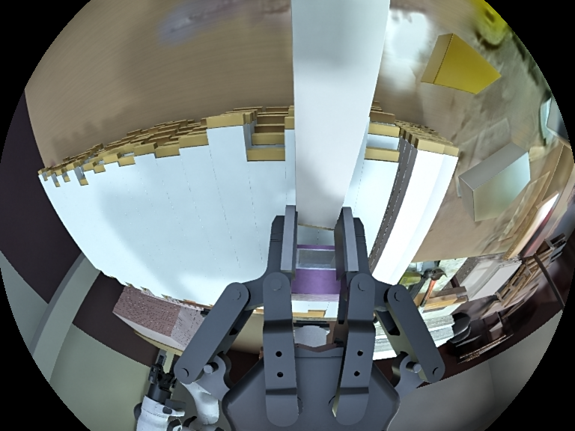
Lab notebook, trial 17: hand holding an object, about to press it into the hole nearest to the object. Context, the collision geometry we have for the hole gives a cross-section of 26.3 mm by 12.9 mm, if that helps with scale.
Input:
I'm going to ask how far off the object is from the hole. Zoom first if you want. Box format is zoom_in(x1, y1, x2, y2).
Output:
zoom_in(260, 130, 430, 300)
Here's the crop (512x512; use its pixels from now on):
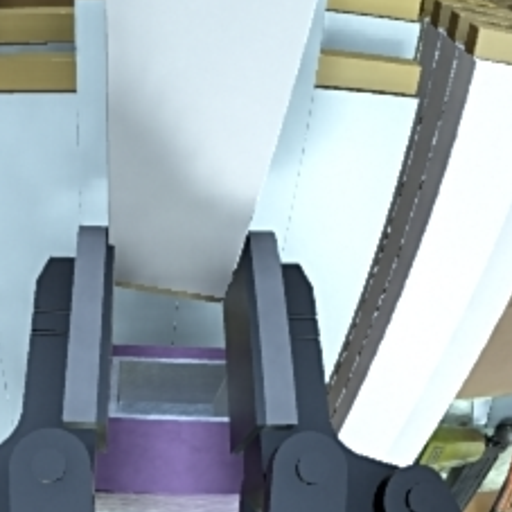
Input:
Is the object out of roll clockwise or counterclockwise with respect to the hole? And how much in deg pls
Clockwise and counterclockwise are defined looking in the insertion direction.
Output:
8 degrees clockwise
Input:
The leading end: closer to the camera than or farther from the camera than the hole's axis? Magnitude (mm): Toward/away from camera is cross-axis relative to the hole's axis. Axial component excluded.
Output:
13.6 mm farther
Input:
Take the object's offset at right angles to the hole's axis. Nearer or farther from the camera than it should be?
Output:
farther
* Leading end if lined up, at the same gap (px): (186, 352)
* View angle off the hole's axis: 19 degrees
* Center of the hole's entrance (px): (176, 388)
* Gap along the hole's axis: 21.9 mm
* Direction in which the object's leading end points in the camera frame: [0.04, 0.52, 0.85]
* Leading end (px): (167, 285)
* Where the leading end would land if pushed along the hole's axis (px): (160, 329)
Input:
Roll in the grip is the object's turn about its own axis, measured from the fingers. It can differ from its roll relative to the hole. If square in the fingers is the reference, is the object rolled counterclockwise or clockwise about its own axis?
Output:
Clockwise
